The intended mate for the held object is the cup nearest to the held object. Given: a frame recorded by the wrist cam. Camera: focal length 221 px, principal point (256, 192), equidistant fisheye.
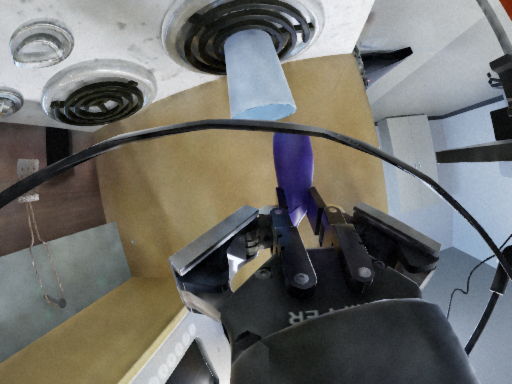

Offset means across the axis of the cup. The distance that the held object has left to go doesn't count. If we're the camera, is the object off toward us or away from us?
away from us
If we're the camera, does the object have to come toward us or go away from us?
toward us
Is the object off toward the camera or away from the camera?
away from the camera
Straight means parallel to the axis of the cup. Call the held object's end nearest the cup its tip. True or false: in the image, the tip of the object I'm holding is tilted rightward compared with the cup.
True
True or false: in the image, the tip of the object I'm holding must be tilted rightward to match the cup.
False
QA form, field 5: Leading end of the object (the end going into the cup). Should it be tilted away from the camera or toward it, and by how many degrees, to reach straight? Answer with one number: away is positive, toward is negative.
-3.8°
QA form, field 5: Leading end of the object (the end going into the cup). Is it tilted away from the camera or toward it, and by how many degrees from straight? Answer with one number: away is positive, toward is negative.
3.8°
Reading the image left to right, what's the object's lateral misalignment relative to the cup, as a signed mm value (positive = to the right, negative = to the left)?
+17.7 mm
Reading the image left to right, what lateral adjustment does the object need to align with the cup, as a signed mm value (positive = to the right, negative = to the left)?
-17.7 mm
